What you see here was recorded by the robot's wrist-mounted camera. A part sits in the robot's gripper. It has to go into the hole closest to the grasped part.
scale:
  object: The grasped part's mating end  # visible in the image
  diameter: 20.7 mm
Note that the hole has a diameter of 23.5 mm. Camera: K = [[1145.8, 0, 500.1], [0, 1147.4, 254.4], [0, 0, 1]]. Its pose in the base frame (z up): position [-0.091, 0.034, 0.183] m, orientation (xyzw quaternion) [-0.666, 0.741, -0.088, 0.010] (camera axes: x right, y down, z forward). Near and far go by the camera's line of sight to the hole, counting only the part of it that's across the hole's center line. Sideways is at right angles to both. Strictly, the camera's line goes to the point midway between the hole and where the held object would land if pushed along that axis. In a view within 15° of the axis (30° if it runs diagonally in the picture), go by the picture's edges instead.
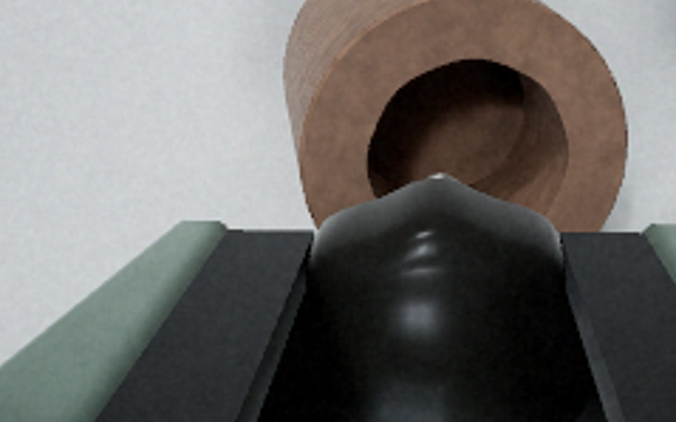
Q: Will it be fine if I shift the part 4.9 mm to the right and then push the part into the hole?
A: No. Swing the part's back end 12 degrees to the right, pivoting on its leading end. Then make that move, and push it straight in.

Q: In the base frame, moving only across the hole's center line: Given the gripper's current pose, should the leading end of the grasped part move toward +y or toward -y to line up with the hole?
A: -y

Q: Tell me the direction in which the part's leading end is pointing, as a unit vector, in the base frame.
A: [0.59, -0.11, -0.80]

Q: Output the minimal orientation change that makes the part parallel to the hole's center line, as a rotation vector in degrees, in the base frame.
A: [9, 5, 6]

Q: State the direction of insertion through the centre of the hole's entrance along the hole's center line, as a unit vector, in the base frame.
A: [0.52, 0.07, -0.85]

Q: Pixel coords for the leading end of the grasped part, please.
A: (440, 197)

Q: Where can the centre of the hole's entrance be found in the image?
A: (469, 160)

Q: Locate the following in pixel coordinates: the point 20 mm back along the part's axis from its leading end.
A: (438, 289)

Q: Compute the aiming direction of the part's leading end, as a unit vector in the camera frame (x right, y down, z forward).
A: [-0.04, -0.48, 0.88]

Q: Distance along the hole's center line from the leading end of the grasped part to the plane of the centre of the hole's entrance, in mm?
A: 6.6 mm

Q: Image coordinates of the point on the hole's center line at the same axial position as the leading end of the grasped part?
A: (481, 179)
